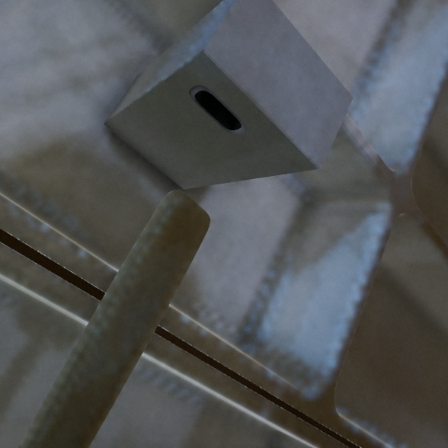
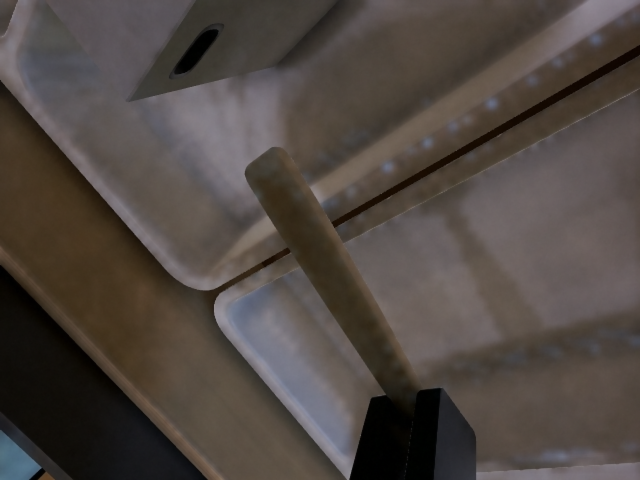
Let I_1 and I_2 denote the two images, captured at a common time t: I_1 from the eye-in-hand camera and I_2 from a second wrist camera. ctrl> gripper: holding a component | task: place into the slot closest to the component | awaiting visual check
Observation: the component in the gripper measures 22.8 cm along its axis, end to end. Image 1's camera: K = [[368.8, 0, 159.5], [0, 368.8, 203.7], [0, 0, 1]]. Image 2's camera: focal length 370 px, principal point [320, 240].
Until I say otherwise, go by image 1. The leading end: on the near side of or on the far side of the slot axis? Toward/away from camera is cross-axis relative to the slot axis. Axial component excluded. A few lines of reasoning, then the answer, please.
Image 1: leading end at [193, 201], slot at [218, 111]
Image 2: leading end at [260, 156], slot at [195, 52]
Let g be the gap along the axis, d the offset away from image 1's camera, and s the offset to the right in image 1
s ≈ 6.5 mm
In image 1 it looks 22.4 mm out along the axis: 0.83 g + 0.55 d - 0.02 s = 22.4
In image 2 it looks -2.4 mm across the axis (right is positive): 0.87 d + 0.5 s = -2.4
Solving: g = 31.4 mm, d = -6.5 mm
=> Near side

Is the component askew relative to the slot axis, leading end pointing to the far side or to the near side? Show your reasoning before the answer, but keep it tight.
If it were straight, the component would be seen about 70° from end-on
It's seen about 65° from end-on
Its rear end leans 70 - 65 = 5° to the near side, so its leading end points to the far side
=> Far side
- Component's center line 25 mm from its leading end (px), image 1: [144, 286]
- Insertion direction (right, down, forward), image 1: [0.49, -0.82, 0.29]
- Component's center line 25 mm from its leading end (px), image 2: [310, 238]
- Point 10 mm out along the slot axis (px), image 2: [220, 86]
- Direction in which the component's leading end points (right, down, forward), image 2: [-0.51, -0.84, -0.16]
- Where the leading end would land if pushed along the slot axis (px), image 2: [179, 46]
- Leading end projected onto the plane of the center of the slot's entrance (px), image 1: [244, 110]
